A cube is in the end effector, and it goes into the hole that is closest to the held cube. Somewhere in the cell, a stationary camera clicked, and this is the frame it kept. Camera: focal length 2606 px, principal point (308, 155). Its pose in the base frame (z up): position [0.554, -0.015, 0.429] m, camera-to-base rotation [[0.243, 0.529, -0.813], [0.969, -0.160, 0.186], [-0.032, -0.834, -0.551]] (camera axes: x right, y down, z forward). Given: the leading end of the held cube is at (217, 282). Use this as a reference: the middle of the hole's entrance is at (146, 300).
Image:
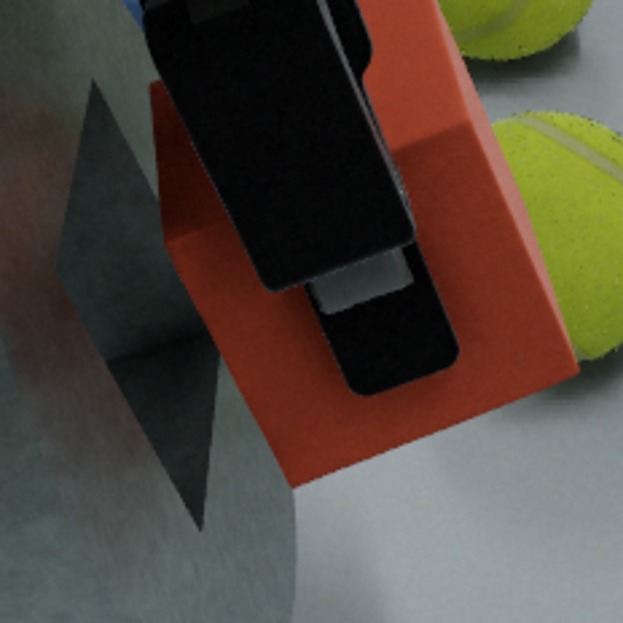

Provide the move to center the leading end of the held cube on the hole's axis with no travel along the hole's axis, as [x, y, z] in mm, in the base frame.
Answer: [-1.2, 0.3, 0.2]
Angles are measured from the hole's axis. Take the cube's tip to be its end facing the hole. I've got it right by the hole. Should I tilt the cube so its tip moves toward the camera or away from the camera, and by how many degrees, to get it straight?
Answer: Tip away from the camera, 7°
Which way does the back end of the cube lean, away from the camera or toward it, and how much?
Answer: Away from the camera, 7 degrees.
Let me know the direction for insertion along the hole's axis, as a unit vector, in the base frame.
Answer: [-0.26, -0.90, -0.35]
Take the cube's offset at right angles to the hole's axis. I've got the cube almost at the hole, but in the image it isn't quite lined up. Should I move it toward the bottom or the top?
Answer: top
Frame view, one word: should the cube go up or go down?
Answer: up
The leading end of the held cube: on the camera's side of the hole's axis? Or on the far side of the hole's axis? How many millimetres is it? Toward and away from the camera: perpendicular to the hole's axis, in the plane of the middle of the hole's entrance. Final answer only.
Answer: 0.9 mm to the camera's side
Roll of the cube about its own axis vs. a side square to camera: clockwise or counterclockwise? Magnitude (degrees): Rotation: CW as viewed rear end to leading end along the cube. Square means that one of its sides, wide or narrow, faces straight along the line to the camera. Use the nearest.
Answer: 31° counterclockwise
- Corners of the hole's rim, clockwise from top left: (92, 76), (223, 324), (201, 535), (54, 271)
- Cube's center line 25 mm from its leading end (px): (336, 235)
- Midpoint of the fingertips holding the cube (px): (389, 299)
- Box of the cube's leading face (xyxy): [147, 82, 291, 492]
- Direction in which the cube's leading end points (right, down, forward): [-0.92, 0.37, 0.11]
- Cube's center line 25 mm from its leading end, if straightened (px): (336, 245)
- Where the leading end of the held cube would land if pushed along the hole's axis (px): (145, 305)
